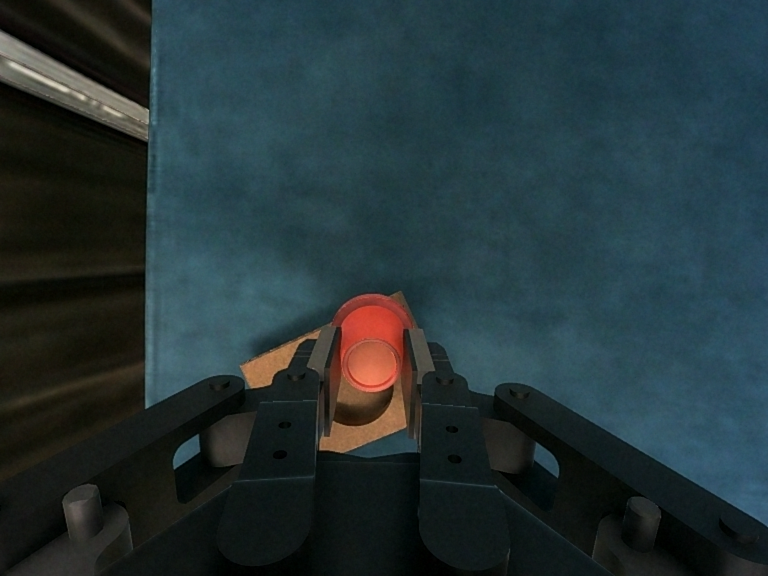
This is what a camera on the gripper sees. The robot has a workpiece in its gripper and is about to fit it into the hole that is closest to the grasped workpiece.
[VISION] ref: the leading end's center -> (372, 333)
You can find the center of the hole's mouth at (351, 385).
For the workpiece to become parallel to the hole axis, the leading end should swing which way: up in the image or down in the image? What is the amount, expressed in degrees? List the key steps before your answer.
Leading end at (372, 333)
30 mm back along its center line: (371, 364)
If it were straight, that would be at (358, 348)
The difference has a component of 16.3 px down in the image
At about 2.93 px/mm, that's 16.3 / 2.93 = 5.6 mm
Its back end leans asin(5.6 / 30) = 11° that way, so its leading end points up in the image
Answer: Down, 11°
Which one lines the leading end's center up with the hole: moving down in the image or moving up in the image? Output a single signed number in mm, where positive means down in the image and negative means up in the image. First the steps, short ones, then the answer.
Leading end at (372, 333), hole at (351, 385)
Gap along the axis ≈ 6.3 mm
Pushed straight in, it lands at (374, 330)
Its miss has a component of 55.5 px up in the image
Scale that way ≈ 2.34 px/mm
Offset = 55.5 / 2.34 = 23.7 mm
Answer: 23.7
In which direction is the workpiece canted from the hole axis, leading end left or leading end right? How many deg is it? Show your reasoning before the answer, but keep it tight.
Leading end at (372, 333)
30 mm back along its center line: (371, 364)
If it were straight, that would be at (358, 348)
The difference has a component of 12.4 px right
At about 2.93 px/mm, that's 12.4 / 2.93 = 4.2 mm
Its back end leans asin(4.2 / 30) = 8° that way, so its leading end points left
Answer: Left, 8°
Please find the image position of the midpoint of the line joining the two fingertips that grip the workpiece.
(371, 359)
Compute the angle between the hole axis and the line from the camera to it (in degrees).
20°
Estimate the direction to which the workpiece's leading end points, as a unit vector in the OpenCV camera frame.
[-0.02, -0.25, 0.97]
